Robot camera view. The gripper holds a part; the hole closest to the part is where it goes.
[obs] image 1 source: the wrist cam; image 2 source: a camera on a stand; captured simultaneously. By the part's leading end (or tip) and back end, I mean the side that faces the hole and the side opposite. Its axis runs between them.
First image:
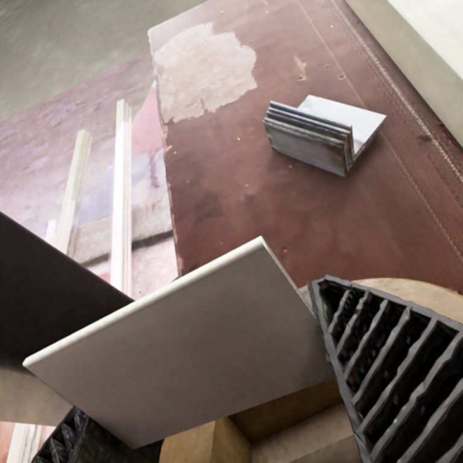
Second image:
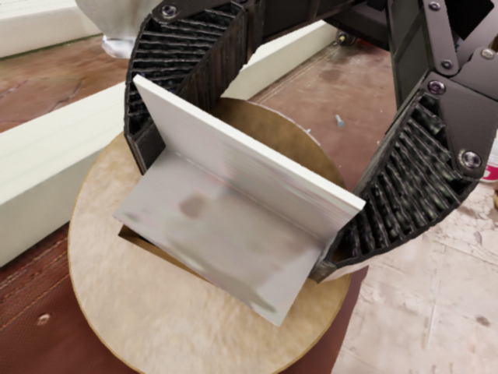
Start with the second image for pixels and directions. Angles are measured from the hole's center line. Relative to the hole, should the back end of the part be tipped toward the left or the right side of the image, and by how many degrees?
Toward the left side, 3 degrees
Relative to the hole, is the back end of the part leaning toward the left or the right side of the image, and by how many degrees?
Toward the right side, 3 degrees
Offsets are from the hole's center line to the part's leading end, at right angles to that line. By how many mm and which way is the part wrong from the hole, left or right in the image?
7.6 mm right
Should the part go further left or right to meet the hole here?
left
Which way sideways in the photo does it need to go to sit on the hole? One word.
left
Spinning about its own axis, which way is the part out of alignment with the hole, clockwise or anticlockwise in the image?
It's out clockwise.
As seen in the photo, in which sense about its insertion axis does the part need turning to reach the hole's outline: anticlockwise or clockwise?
anticlockwise
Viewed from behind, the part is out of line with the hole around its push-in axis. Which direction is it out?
Clockwise
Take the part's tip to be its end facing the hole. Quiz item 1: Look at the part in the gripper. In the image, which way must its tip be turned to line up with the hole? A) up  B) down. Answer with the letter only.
A
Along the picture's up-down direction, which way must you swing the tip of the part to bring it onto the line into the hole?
Upward
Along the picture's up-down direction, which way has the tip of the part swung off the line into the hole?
Downward
